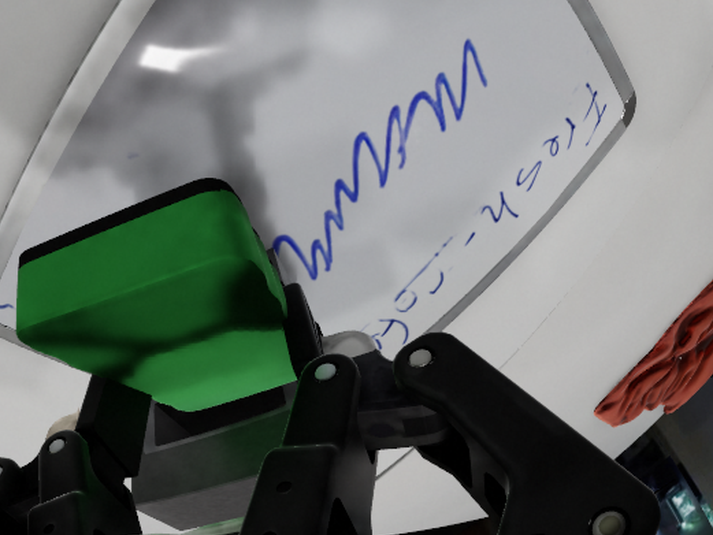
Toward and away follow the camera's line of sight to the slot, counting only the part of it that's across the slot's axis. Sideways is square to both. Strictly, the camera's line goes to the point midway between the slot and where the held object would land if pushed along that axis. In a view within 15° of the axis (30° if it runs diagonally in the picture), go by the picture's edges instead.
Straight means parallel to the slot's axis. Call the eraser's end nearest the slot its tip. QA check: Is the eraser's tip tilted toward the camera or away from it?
The tip is tilted 20.3° away from the camera.
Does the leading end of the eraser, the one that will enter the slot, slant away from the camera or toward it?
away
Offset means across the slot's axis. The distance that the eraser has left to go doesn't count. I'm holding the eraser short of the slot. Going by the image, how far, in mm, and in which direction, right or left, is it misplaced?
18.9 mm, right
